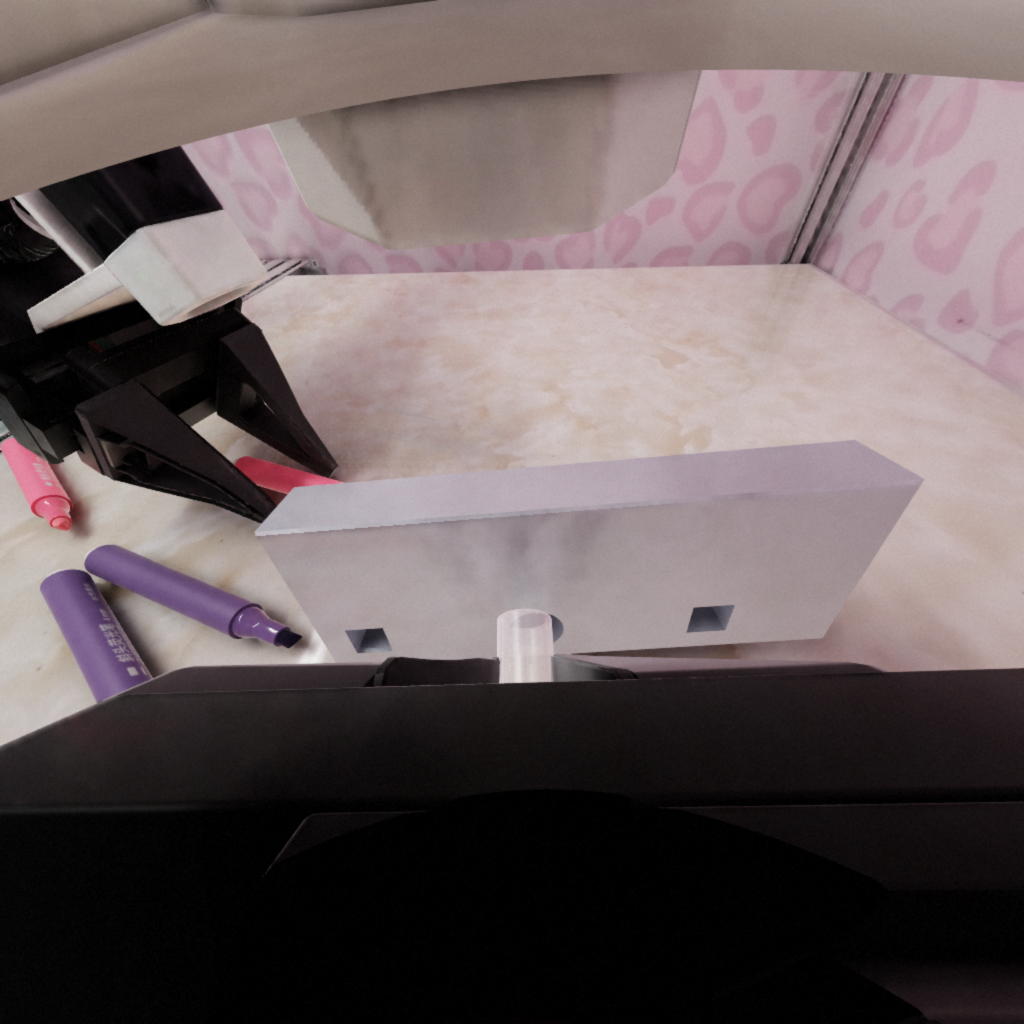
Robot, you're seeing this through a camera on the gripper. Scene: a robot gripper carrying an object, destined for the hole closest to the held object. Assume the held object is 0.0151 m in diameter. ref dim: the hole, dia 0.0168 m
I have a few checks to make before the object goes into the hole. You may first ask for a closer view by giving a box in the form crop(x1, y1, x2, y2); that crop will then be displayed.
crop(440, 510, 640, 710)
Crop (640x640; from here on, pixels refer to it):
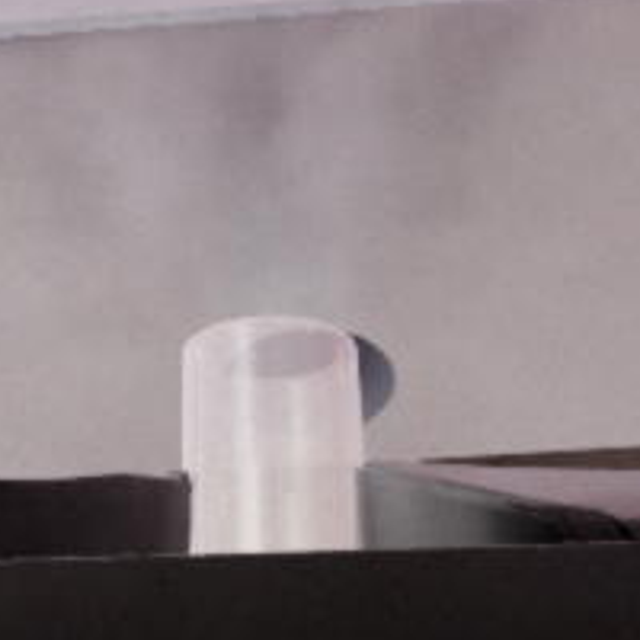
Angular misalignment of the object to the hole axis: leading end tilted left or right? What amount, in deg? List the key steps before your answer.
Leading end at (269, 351)
10 mm back along its center line: (273, 469)
If it were straight, that would be at (274, 453)
The difference has a component of 2.4 px left
At about 12.34 px/mm, that's 2.4 / 12.34 = 0.2 mm
Its rear end leans asin(0.2 / 10) = 1° that way, so its leading end points right
=> Right, 1°
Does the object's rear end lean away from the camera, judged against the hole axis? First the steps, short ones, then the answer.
If it were straight, the object would be seen about 52° from end-on
It's seen about 68° from end-on
Its rear end leans 68 - 52 = 16° away from the camera, so its leading end points toward the camera
=> Yes
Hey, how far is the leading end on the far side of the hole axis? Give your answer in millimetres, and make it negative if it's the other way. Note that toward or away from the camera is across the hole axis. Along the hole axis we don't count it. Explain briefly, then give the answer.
Leading end at (269, 351), hole at (307, 385)
Gap along the axis ≈ 5.1 mm
Pushed straight in, it lands at (267, 305)
Its miss has a component of 81.6 px toward the camera
Scale that way ≈ 6.92 px/mm
Offset = 81.6 / 6.92 = 11.8 mm
=> -11.8
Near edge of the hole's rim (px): (305, 328)
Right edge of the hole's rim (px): (395, 380)
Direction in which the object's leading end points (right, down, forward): [-0.01, -0.78, 0.62]
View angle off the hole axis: 53°
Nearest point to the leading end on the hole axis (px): (311, 431)
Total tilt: 16°
